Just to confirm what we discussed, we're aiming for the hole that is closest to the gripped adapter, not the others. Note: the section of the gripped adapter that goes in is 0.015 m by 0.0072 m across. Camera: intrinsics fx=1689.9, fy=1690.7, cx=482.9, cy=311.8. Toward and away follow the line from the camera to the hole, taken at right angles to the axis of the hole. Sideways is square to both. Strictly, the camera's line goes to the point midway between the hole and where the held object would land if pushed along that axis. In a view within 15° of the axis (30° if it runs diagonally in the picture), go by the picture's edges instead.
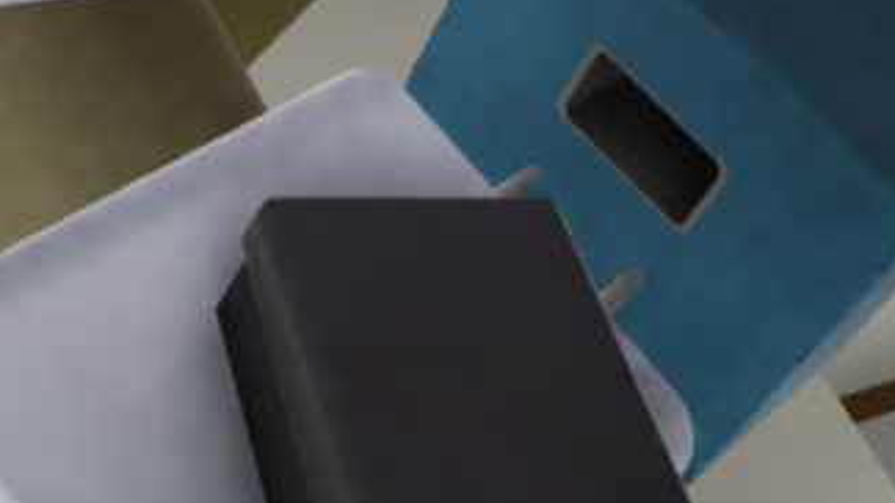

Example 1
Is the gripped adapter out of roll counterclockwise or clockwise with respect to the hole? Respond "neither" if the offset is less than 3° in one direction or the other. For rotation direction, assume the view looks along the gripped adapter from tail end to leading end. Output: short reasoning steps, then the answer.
Across its leading end, its midline runs from (520, 181) to (631, 295)
Matched to the hole, that would run from (519, 182) to (632, 294)
So it's rolled about 1° clockwise
Answer: neither
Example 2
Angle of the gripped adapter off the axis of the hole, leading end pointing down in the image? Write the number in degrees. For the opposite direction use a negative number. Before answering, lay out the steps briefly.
Leading end at (575, 238)
30 mm back along its center line: (354, 389)
If it were straight, that would be at (352, 382)
The difference has a component of 7.0 px down in the image
At about 12.63 px/mm, that's 7.0 / 12.63 = 0.6 mm
Its tail end leans asin(0.6 / 30) = 1° that way, so its leading end points up in the image
Answer: -1
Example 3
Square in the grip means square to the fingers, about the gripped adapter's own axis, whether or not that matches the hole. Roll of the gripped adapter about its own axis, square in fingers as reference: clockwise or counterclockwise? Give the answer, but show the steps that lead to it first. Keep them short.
Across its leading end, its midline runs from (520, 181) to (631, 295)
Square in the fingers, that would run from (522, 179) to (629, 297)
So it's rolled about 3° counterclockwise
Answer: counterclockwise
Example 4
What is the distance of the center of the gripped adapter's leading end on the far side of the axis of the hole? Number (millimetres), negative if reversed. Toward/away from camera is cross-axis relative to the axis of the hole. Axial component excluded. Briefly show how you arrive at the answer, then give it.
Leading end at (575, 238), hole at (640, 139)
Gap along the axis ≈ 16.9 mm
Pushed straight in, it lands at (678, 171)
Its miss has a component of 15.0 px closer to the camera
Scale that way ≈ 7.81 px/mm
Offset = 15.0 / 7.81 = 1.9 mm
Answer: -1.9
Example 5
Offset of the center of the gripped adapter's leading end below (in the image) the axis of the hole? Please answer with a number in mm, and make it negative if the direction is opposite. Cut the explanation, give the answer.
+4.7
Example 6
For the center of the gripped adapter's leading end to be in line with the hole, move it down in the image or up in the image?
up
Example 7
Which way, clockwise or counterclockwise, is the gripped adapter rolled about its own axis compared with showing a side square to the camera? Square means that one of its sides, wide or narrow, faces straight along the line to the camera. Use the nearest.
counterclockwise
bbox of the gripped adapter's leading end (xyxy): [505, 158, 649, 316]
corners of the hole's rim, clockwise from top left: (600, 48), (724, 169), (679, 228), (561, 111)
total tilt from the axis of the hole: 1°
